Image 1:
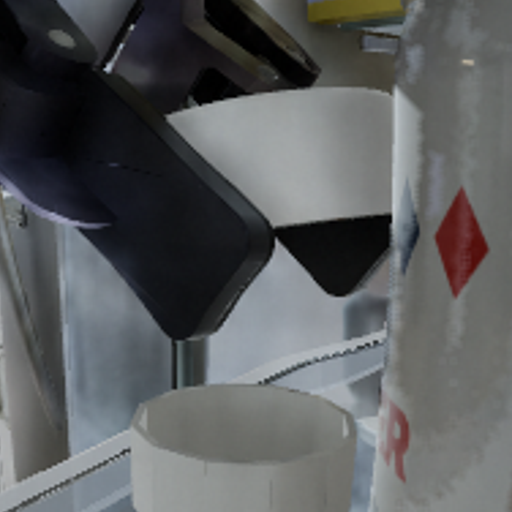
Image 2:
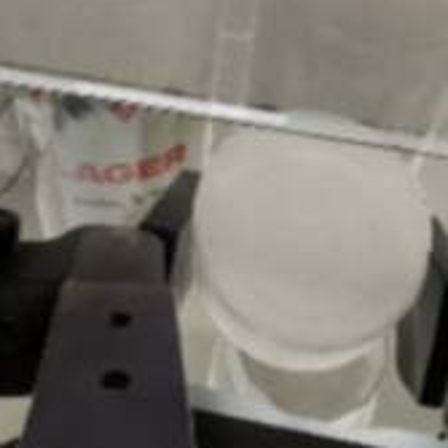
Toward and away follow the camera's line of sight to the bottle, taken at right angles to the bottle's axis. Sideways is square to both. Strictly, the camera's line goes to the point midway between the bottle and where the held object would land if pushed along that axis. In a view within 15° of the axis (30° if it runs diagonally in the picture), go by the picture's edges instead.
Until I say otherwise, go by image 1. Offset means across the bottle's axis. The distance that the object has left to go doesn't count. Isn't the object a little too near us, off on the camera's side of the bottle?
No
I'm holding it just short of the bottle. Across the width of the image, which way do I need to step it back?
To the left.
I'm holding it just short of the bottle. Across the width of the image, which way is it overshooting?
To the right.
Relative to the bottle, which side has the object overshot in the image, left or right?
Right
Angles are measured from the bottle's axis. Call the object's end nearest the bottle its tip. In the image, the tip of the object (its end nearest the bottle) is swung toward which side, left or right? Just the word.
right
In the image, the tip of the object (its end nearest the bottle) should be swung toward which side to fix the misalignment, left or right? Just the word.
left
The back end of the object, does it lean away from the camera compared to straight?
Yes
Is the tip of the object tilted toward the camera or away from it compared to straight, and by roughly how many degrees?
Toward the camera, 8°
